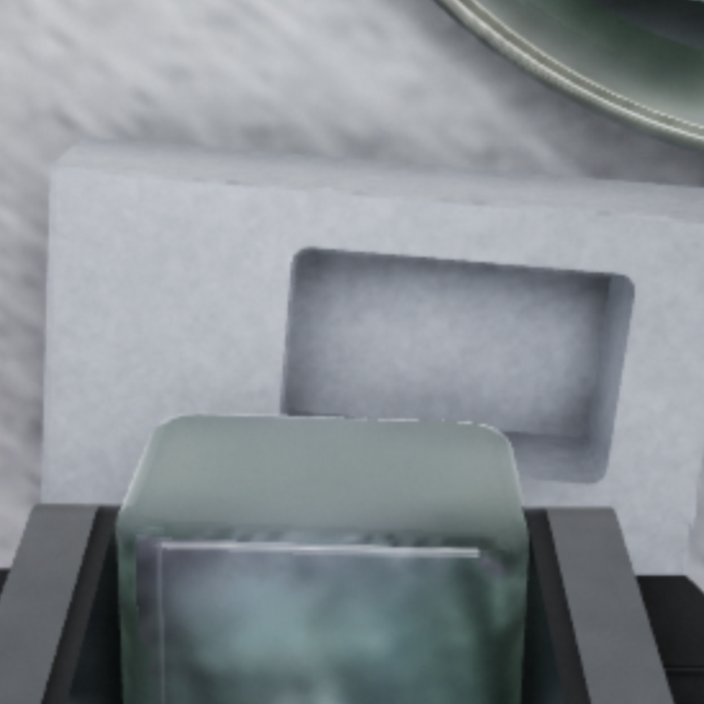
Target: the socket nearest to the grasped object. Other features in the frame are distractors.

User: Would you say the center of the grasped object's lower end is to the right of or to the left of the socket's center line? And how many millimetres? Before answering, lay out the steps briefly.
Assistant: Leading end at [329, 508], socket at [451, 367]
Gap along the axis ≈ 33.7 mm
Pushed straight in, it lands at [338, 388]
Its miss has a component of 113.2 px to the left
Scale that way ≈ 9.14 px/mm
Offset = 113.2 / 9.14 = 12.4 mm
=> left, 12.4 mm
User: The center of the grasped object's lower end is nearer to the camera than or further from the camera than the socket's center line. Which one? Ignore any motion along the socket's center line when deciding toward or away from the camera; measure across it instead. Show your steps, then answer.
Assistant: Leading end at [329, 508], socket at [451, 367]
Gap along the axis ≈ 33.7 mm
Pushed straight in, it lands at [338, 388]
Its miss has a component of 16.6 px further from the camera
Scale that way ≈ 8.63 px/mm
Offset = 16.6 / 8.63 = 1.9 mm
=> further
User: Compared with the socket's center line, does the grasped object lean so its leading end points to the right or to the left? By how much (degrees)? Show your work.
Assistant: Leading end at [329, 508]
20 mm back along its center line: [320, 615]
If it were straight, that would be at [321, 611]
The difference has a component of 1.2 px to the left
At about 13.03 px/mm, that's 1.2 / 13.03 = 0.1 mm
Its tail end leans asin(0.1 / 20) = 0° that way
=> 0 degrees
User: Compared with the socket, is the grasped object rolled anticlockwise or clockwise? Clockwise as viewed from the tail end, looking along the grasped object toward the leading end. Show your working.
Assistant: Across its leading end, its midline runs from [169, 502] to [491, 514]
Matched to the socket, that would run from [169, 492] to [491, 524]
So it's rolled about 4° anticlockwise
=> anticlockwise
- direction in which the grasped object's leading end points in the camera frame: [0.10, -0.32, 0.94]
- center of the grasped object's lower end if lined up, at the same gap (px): [468, 484]
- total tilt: 1 degree
